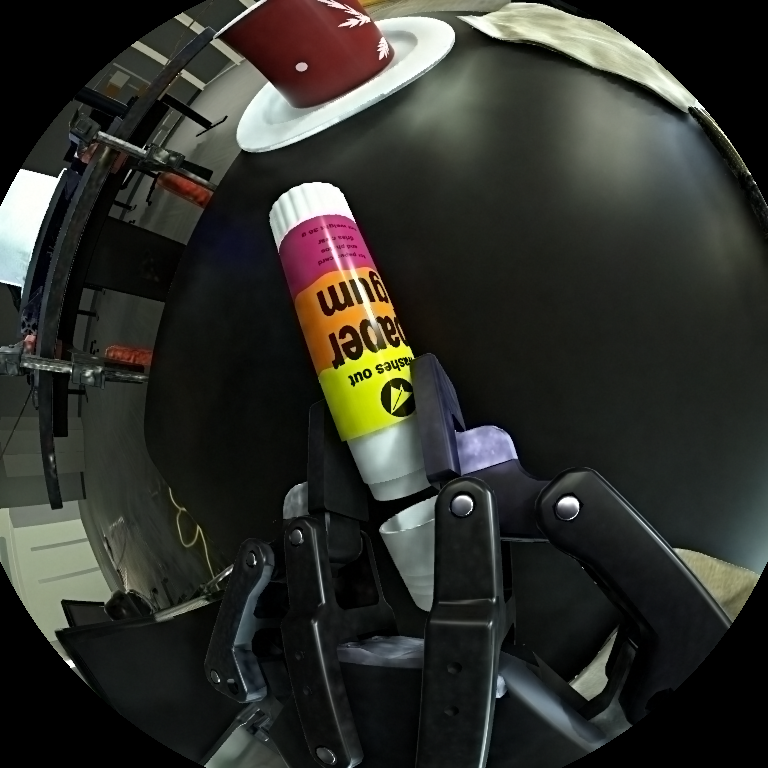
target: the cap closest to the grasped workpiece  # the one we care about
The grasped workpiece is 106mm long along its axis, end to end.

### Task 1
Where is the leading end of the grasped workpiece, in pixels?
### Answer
[411, 484]
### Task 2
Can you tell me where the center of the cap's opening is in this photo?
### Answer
[422, 510]
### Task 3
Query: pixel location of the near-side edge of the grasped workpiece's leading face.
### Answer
[415, 494]
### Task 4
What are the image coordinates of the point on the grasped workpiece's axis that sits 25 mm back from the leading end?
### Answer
[382, 410]
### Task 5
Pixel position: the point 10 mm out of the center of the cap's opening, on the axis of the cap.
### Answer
[410, 483]
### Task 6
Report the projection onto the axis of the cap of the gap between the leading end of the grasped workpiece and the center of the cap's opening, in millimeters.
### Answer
10
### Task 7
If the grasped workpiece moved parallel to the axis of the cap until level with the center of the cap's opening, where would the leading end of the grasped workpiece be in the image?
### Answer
[423, 511]
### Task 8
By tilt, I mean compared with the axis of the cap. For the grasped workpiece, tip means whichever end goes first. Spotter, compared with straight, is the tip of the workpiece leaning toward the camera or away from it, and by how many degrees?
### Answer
Away from the camera, 7°
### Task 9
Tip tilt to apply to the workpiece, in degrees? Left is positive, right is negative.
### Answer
-3°
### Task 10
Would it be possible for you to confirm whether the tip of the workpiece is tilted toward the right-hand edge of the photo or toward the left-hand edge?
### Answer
It is tilted toward the left-hand edge.
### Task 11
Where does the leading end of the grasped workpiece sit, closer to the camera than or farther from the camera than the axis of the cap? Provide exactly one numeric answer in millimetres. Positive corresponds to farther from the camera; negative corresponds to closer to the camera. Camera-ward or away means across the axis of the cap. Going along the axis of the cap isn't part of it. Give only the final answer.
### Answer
-1
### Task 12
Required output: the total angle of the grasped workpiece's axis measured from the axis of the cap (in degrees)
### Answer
8
